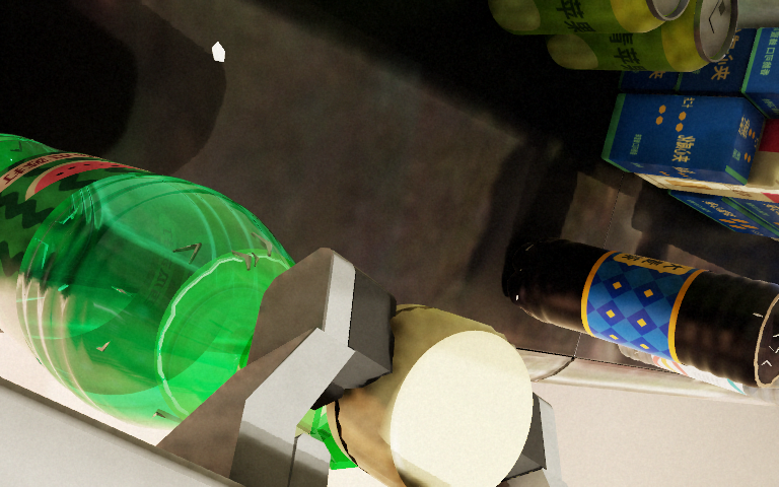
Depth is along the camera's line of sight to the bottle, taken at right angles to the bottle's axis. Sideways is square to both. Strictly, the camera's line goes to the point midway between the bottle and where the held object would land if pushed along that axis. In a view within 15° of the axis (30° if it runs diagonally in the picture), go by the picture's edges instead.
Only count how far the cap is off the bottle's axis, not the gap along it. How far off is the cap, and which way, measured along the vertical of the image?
5 mm toward the top
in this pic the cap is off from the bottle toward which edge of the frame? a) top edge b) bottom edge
a
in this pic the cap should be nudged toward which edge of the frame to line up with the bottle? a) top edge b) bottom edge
b
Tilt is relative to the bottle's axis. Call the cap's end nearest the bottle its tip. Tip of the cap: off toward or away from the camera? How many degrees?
Away, 13°
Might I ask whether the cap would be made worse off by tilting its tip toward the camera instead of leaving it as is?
No
